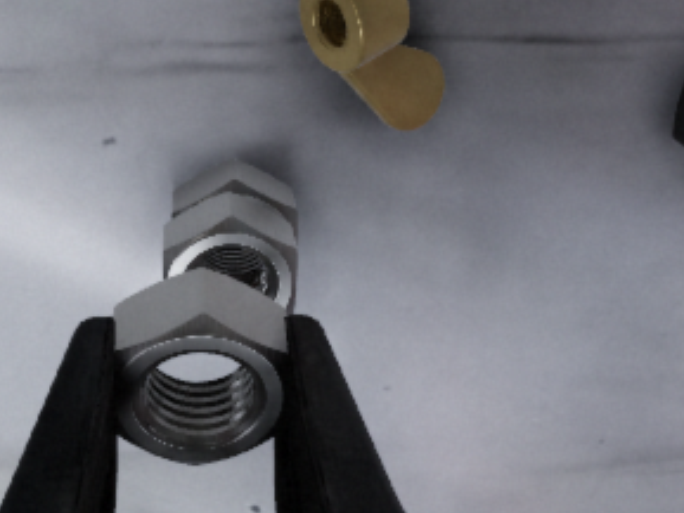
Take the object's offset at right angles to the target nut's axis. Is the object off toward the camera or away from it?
toward

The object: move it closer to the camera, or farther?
Farther

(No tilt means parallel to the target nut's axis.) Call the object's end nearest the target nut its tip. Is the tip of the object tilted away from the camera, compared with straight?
No

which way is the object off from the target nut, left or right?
left
